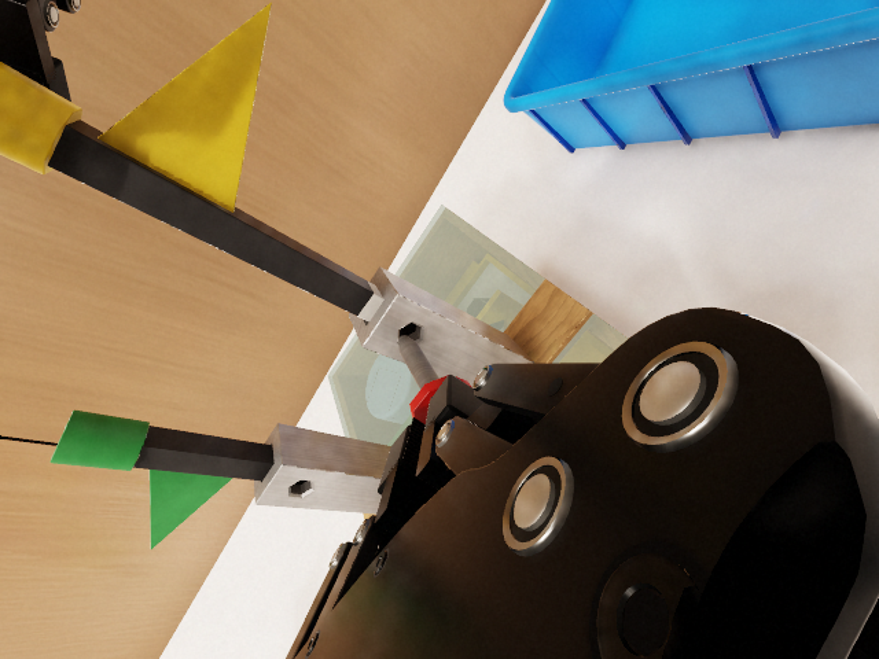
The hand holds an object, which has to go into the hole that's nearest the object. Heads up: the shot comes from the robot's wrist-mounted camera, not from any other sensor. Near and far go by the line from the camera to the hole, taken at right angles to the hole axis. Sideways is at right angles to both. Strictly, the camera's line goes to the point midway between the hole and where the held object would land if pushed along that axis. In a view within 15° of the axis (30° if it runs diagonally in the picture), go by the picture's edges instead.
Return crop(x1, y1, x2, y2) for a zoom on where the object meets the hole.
crop(340, 280, 480, 420)
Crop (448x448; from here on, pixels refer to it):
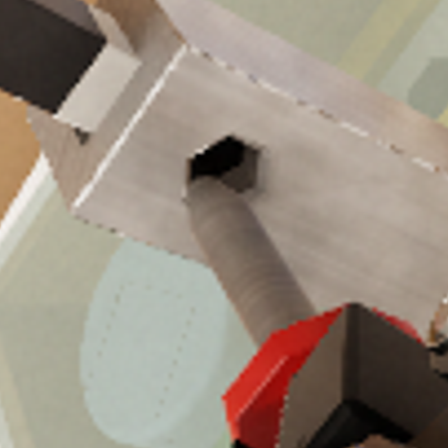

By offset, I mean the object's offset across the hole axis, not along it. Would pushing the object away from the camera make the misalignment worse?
No

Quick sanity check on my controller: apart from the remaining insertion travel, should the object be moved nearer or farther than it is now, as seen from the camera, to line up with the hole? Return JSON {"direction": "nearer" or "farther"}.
{"direction": "farther"}

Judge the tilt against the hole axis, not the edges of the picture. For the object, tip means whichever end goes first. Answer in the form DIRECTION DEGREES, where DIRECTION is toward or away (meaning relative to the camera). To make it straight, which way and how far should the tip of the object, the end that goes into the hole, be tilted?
away 3.5

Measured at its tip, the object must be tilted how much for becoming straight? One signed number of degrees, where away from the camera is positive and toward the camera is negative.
+3.5°

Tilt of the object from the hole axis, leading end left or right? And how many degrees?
0.4 deg left
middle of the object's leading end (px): (201, 188)
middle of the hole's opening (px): (226, 175)
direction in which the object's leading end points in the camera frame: [-0.41, -0.56, 0.72]
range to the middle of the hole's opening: 12.4 cm
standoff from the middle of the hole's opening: 0.0019 m
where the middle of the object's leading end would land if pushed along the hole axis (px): (195, 178)
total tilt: 3.5 deg
